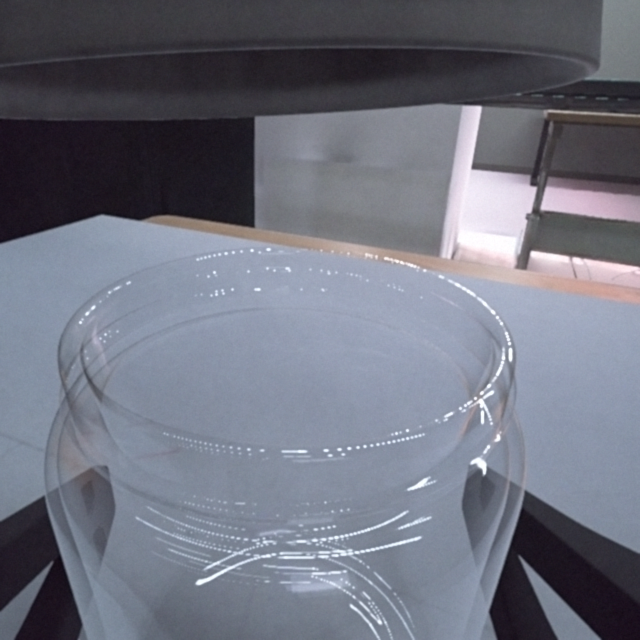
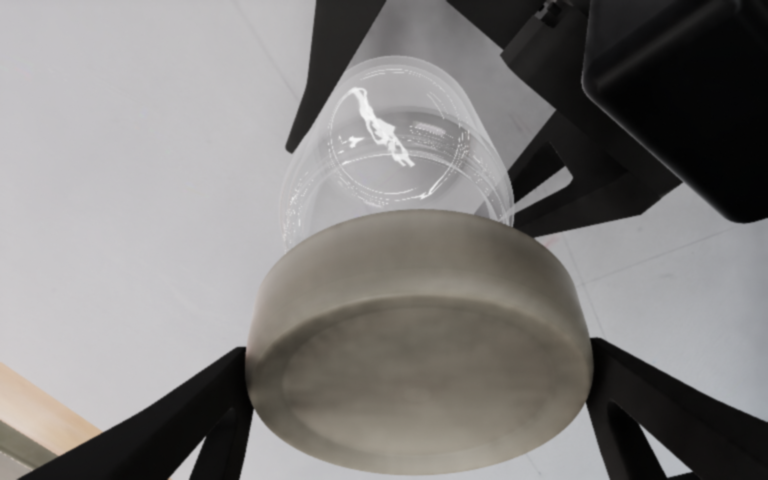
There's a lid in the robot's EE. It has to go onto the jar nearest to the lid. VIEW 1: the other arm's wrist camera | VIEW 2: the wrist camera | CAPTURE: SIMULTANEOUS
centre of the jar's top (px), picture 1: (293, 309)
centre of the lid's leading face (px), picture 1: (259, 101)
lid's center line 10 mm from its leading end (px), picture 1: (252, 20)
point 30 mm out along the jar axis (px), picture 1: (296, 121)
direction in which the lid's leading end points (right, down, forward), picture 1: [0.05, 0.93, 0.35]
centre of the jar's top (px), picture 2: (396, 256)
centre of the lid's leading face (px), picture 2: (413, 336)
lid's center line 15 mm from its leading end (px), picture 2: (416, 386)
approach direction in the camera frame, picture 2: [0.01, -0.55, 0.84]
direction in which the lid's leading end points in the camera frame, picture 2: [0.01, -0.65, 0.76]
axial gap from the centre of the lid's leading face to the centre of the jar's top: 32.3 mm
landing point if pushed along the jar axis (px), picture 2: (409, 264)
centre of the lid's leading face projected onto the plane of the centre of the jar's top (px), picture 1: (262, 309)
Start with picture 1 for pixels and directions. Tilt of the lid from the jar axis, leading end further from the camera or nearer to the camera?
nearer
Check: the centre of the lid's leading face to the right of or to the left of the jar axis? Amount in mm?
5.4 mm left
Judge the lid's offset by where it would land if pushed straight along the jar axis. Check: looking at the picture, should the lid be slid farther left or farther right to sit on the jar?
Farther right
